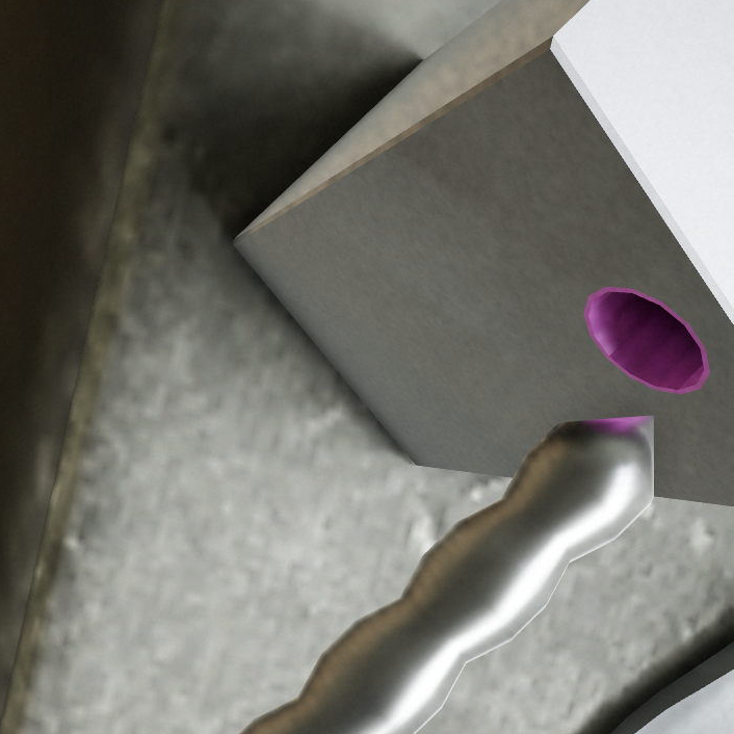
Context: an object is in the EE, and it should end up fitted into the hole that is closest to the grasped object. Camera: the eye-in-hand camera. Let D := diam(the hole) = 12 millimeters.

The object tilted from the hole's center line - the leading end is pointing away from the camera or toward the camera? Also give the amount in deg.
toward, 4°
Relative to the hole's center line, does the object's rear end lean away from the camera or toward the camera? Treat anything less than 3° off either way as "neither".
away
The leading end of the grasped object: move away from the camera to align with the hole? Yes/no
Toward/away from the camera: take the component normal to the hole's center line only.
yes
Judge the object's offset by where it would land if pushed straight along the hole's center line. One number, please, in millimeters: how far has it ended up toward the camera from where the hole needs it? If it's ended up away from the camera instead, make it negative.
+5.5 mm
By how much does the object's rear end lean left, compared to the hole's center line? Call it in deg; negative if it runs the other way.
1
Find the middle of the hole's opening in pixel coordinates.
(643, 341)
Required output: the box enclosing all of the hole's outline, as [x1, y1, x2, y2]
[589, 291, 702, 390]
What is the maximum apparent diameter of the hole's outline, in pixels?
132 px
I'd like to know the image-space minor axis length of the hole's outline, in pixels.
72 px
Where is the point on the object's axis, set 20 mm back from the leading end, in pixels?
(483, 580)
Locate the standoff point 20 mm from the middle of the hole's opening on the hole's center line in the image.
(495, 492)
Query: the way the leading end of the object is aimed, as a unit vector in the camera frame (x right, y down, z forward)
[0.72, -0.70, 0.01]
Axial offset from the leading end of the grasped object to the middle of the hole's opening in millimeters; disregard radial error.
7.9 mm
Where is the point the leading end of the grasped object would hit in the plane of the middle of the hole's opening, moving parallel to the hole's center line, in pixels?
(715, 351)
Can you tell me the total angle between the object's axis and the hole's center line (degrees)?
5°
